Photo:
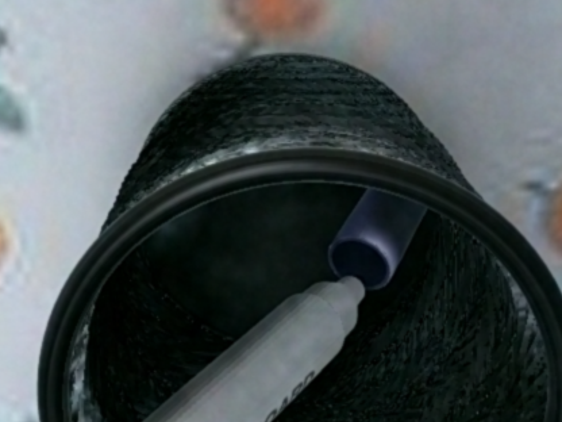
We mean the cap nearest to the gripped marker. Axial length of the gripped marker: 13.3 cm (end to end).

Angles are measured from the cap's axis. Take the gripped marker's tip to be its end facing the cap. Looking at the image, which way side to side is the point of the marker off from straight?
Right
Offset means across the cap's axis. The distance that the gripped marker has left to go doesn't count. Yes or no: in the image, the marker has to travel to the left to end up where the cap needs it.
Yes
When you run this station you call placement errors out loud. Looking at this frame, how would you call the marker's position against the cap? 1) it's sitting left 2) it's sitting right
2
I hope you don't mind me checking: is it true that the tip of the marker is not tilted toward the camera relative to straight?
Yes
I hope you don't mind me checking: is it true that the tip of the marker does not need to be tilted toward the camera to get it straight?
No
